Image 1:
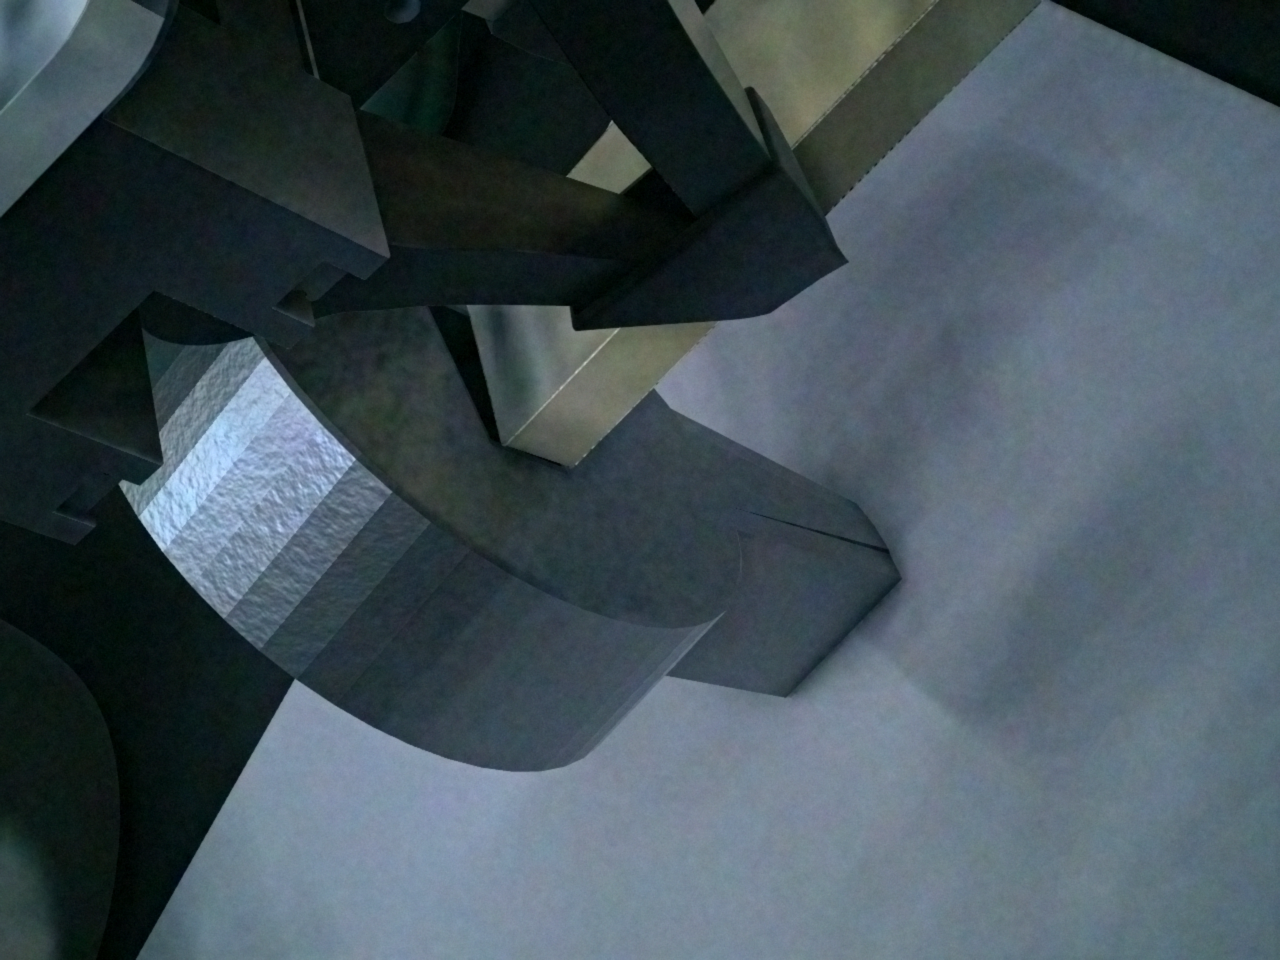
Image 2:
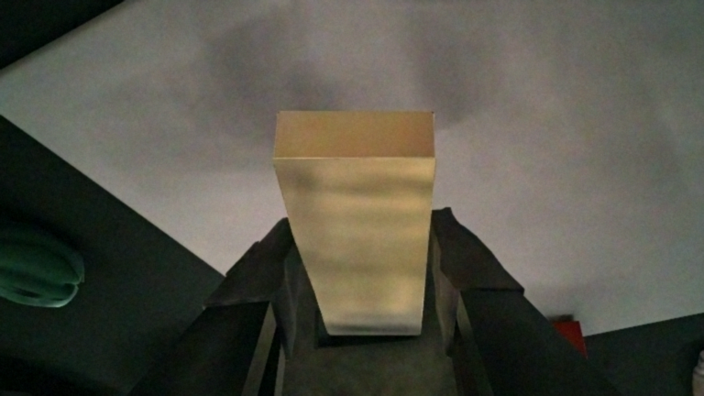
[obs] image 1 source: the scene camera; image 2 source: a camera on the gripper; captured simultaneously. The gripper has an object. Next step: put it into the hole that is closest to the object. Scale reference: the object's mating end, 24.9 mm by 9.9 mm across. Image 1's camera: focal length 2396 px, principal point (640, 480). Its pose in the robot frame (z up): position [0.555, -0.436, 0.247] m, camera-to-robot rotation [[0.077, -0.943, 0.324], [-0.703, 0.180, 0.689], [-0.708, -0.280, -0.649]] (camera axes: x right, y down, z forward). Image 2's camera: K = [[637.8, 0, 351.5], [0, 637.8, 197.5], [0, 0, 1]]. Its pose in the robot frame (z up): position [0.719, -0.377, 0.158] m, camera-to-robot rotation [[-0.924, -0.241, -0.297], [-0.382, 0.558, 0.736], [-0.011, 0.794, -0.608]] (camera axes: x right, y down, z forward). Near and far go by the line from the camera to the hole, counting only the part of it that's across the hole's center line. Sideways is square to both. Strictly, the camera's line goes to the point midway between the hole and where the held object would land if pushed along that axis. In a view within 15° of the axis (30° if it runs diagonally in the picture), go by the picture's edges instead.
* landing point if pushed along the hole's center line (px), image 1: (501, 399)
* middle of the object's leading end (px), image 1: (515, 382)
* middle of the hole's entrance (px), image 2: (364, 324)
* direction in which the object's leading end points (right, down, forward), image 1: [-0.61, 0.60, 0.52]
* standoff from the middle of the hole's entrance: 2.8 mm
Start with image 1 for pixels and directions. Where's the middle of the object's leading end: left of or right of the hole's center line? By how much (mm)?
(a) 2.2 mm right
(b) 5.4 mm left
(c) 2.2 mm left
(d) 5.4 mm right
a
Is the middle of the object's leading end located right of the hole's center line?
yes
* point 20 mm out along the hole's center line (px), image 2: (347, 288)
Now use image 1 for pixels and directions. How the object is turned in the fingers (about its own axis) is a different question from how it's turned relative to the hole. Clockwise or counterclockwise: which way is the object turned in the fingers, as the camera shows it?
clockwise
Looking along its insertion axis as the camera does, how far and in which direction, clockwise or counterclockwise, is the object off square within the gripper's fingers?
It's 2° clockwise off square in the fingers.
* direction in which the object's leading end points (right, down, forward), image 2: [0.07, 0.54, 0.84]
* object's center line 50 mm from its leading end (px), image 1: (790, 87)
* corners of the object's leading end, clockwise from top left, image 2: (330, 300), (419, 300), (420, 335), (328, 335)
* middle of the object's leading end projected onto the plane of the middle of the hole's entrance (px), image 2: (376, 322)
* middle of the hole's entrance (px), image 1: (491, 380)
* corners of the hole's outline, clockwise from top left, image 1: (423, 297), (492, 326), (562, 467), (491, 440)
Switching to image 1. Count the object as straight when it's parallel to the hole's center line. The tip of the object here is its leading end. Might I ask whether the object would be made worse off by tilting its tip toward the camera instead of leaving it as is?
No
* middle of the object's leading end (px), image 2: (374, 318)
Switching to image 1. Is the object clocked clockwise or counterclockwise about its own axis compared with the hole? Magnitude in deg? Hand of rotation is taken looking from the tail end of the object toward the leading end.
clockwise, 2 degrees
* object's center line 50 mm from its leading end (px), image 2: (364, 222)
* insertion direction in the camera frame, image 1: [-0.62, 0.69, 0.38]
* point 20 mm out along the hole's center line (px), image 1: (595, 257)
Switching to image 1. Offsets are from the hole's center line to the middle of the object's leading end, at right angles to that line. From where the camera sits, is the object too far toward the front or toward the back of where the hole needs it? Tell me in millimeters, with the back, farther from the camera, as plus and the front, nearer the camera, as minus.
-2.5 mm
